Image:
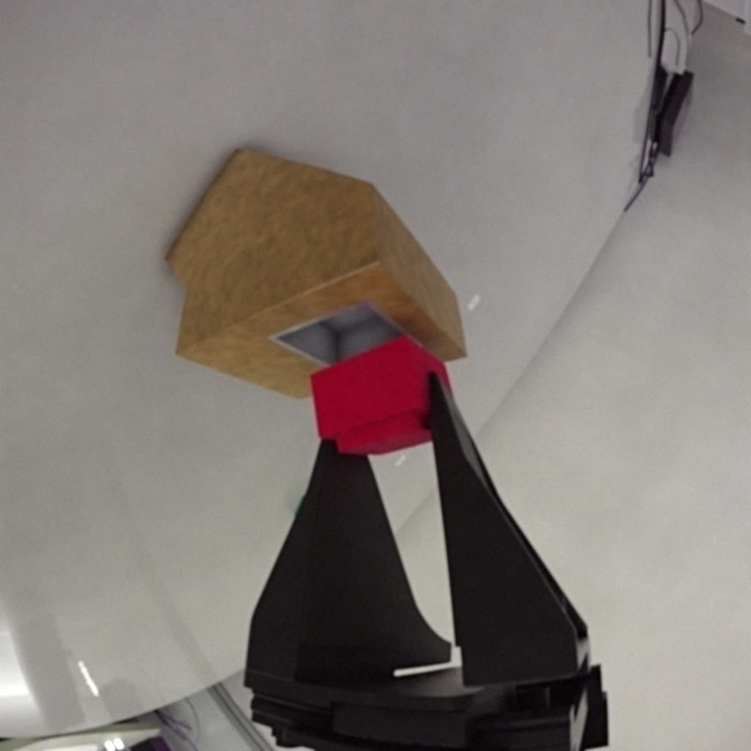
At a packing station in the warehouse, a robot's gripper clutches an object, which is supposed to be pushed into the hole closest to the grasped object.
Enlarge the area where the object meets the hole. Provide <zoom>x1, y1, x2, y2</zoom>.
<zoom>160, 230, 470, 540</zoom>
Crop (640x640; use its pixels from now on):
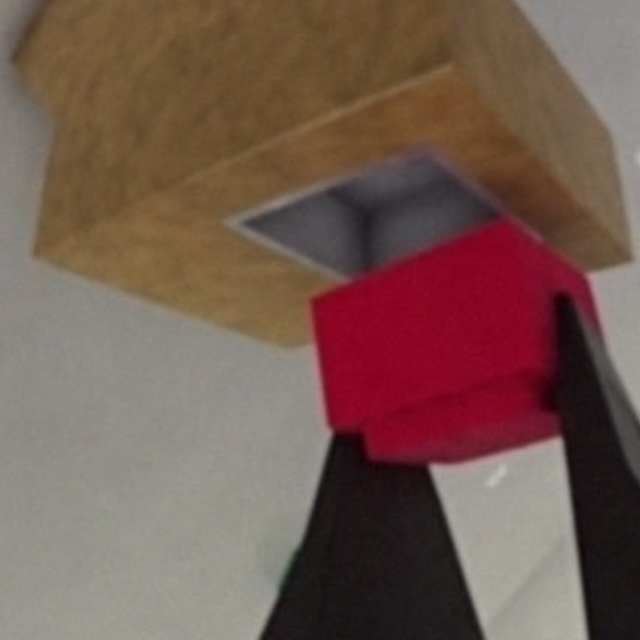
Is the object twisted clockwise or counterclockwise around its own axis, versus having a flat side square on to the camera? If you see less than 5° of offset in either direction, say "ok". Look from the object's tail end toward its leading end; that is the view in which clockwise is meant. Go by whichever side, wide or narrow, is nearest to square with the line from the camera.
Counterclockwise
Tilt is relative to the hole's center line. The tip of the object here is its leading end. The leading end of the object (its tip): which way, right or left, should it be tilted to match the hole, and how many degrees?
Right, 7°
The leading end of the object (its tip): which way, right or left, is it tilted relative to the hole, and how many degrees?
Left, 7°
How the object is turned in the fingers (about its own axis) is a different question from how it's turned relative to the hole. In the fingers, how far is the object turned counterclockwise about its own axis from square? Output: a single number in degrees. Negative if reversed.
0
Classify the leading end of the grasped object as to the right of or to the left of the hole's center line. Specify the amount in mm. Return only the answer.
Right, 10 mm
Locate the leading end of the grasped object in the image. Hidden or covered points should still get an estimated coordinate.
(457, 287)
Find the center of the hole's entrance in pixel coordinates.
(388, 230)
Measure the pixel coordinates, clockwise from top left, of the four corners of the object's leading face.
(308, 298), (506, 215), (589, 277), (423, 338)
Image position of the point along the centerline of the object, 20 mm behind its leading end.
(483, 416)
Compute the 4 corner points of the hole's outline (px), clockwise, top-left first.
(237, 223), (424, 152), (529, 239), (363, 286)
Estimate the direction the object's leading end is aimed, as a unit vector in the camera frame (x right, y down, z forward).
[-0.18, -0.92, 0.34]
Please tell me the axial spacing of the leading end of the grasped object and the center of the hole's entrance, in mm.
10 mm
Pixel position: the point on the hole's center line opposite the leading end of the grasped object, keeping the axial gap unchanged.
(391, 288)
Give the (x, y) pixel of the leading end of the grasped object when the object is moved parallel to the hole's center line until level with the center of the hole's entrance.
(453, 229)
